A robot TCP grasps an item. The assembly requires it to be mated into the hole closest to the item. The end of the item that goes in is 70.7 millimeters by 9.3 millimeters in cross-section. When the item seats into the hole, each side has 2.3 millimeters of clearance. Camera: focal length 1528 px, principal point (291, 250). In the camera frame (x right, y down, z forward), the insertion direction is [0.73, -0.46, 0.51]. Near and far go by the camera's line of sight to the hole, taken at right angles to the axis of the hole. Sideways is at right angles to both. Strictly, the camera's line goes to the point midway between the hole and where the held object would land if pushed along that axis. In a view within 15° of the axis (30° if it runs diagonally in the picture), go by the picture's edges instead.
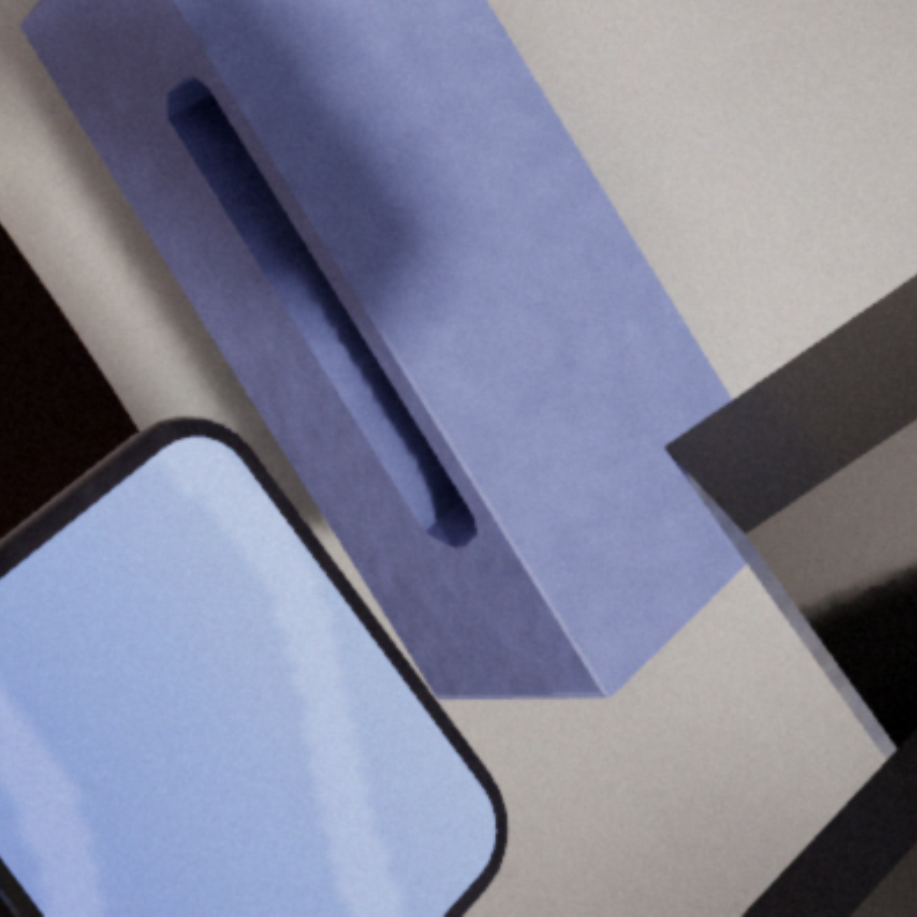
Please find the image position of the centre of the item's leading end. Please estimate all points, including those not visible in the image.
(366, 611)

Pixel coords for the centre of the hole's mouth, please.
(319, 316)

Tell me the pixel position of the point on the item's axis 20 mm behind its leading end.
(251, 719)

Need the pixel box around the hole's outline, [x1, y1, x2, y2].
[157, 67, 488, 548]

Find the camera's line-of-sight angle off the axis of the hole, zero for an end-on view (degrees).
60

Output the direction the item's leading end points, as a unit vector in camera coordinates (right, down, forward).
[0.71, -0.53, 0.46]

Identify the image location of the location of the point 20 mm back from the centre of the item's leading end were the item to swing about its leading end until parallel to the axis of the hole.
(247, 709)

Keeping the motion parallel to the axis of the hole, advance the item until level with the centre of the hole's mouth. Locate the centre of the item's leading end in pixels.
(487, 511)

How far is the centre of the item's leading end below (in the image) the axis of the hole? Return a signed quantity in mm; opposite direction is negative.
34

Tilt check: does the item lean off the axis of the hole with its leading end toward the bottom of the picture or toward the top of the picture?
Up

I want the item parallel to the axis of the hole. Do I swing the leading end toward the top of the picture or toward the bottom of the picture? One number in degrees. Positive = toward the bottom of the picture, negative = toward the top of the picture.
4

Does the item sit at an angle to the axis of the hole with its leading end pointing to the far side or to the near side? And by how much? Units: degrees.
4° to the near side

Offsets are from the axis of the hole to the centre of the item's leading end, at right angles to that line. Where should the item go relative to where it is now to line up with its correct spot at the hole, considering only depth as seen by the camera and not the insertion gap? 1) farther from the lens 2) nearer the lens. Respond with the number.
1

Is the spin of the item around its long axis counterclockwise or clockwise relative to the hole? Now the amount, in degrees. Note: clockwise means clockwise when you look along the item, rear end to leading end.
1° counterclockwise
